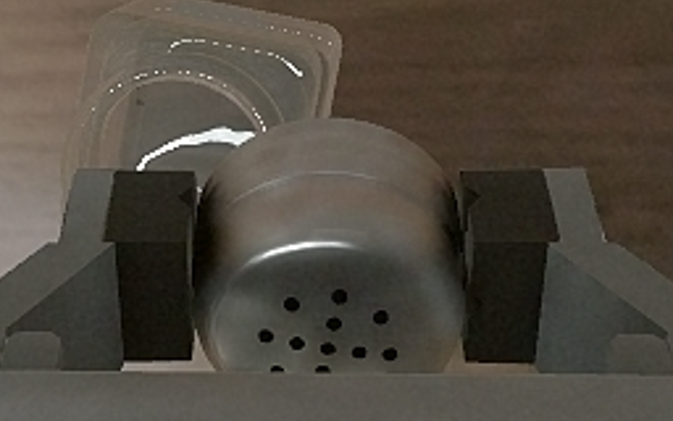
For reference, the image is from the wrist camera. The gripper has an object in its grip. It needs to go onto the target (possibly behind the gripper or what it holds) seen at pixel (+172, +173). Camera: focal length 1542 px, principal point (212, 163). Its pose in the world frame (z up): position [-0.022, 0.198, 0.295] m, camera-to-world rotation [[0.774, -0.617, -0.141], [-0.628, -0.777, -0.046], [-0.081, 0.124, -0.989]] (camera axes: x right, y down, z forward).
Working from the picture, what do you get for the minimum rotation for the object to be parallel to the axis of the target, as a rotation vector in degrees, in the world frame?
[-21, 16, 0]
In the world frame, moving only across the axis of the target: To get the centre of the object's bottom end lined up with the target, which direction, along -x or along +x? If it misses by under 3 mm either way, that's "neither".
-x
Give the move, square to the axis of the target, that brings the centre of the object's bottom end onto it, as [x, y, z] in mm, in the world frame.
[-12.8, 17.0, 0.0]
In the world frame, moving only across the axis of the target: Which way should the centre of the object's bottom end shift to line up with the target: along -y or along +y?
+y
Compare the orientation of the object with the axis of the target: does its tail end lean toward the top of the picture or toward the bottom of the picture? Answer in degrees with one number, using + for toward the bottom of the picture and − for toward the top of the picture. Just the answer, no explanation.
27
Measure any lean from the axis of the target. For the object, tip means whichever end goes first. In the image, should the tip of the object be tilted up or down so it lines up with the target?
down
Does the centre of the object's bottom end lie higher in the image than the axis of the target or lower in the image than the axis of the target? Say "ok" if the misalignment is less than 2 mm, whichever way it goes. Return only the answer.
lower
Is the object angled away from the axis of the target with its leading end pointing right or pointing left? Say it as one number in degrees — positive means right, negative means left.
-1
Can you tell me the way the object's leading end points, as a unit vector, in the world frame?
[0.27, 0.36, -0.89]
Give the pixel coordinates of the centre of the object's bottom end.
(327, 229)
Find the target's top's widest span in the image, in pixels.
227
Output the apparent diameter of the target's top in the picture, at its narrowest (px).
221
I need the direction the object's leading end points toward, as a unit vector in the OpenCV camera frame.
[0.06, -0.55, 0.83]
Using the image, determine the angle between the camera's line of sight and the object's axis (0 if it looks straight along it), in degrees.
36
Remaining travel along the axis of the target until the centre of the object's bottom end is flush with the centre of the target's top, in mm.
Can't tell exactly from nearly end-on: about 0 to 22 mm. A side view would settle it.
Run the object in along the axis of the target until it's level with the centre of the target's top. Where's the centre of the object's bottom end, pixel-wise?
(328, 213)
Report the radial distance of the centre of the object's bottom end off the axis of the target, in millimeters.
21.3
